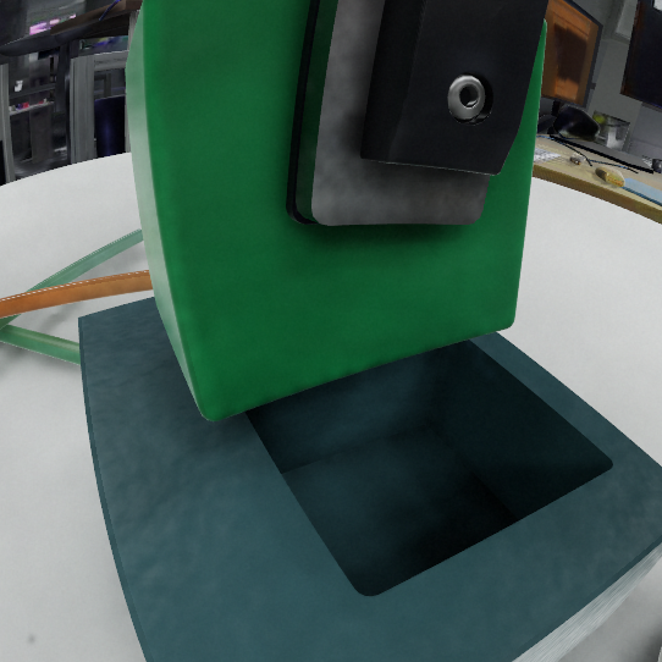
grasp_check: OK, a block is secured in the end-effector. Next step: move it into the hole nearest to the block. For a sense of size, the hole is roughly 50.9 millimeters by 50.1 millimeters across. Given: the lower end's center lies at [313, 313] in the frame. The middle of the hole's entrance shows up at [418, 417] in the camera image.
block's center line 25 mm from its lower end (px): [305, 169]
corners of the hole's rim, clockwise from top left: [224, 374], [448, 323], [617, 465], [363, 602]
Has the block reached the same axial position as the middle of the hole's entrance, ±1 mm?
no
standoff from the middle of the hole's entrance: 10 mm
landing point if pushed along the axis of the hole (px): [311, 362]
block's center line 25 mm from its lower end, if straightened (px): [325, 171]
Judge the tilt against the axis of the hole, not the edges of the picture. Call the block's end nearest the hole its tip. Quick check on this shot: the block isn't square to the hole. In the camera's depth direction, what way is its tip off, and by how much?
Toward the camera, 4°
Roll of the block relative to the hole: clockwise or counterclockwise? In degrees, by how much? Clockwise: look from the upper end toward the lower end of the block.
1° clockwise
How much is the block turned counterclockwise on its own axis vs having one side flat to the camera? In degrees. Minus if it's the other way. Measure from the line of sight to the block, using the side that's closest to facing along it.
+21
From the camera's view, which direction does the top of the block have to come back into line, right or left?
Right
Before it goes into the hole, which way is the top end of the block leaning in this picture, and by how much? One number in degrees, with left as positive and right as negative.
8°
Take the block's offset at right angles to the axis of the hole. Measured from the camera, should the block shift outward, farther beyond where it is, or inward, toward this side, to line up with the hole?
Inward
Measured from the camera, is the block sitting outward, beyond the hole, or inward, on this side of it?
Outward
